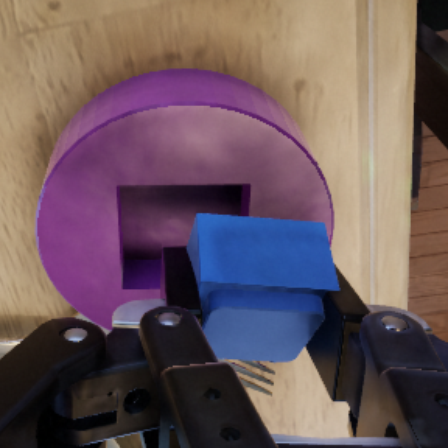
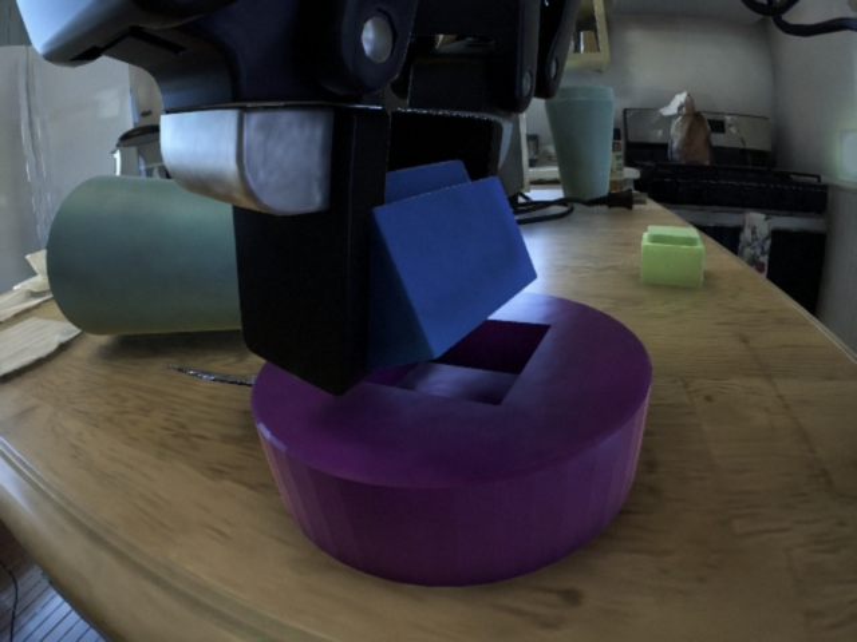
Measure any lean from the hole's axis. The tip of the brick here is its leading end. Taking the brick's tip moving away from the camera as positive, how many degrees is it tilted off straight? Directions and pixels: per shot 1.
-19°

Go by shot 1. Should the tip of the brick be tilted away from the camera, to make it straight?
Yes

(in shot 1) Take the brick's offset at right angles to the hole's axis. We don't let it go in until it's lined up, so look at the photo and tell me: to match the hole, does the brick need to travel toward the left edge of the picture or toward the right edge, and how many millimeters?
Toward the left edge, 16 mm

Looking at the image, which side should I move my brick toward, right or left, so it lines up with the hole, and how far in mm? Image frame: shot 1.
Left, 16 mm

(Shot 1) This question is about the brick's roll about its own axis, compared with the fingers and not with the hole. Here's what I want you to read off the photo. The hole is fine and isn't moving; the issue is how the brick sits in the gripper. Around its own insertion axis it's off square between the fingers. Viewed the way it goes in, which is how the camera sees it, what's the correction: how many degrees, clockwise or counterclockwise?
5 degrees counterclockwise

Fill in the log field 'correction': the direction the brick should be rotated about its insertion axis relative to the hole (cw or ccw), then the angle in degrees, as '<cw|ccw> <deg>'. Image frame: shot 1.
ccw 8

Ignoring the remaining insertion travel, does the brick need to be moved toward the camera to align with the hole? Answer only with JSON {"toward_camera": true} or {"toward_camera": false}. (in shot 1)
{"toward_camera": false}

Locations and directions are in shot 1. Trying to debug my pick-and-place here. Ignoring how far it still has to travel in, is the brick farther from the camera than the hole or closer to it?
Closer

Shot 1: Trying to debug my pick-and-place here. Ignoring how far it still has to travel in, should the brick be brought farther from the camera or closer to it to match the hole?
Farther

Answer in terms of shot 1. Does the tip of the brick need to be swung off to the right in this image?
No.
